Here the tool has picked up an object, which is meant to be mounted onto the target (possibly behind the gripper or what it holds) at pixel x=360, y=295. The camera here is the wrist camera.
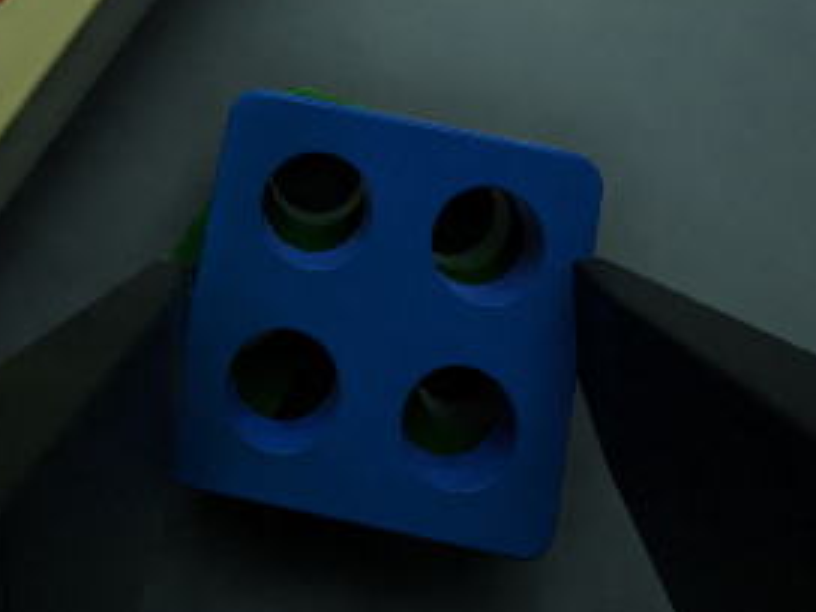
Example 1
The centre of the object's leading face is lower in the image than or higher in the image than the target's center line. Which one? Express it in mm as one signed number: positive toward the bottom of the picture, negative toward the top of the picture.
-0.7
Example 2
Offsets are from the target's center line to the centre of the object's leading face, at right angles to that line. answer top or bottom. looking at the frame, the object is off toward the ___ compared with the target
top
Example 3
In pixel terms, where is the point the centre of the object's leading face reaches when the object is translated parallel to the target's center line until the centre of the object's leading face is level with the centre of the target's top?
[375, 289]
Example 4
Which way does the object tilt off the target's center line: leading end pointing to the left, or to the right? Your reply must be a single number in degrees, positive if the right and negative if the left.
0
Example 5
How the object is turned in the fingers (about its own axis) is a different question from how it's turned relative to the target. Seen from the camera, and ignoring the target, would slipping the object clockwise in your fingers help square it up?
No
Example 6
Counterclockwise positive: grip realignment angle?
+12°
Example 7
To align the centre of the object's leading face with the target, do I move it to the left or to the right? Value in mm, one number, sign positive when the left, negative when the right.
2.0
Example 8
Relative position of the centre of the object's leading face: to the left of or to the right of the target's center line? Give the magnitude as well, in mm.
Right, 2.0 mm
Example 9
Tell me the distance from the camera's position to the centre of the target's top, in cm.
11.9 cm
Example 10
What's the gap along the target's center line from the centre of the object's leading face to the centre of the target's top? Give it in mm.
Can't tell exactly when looking along the axis: probably 0 to 12 mm. A side view would help.
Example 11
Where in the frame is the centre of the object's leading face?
[379, 297]
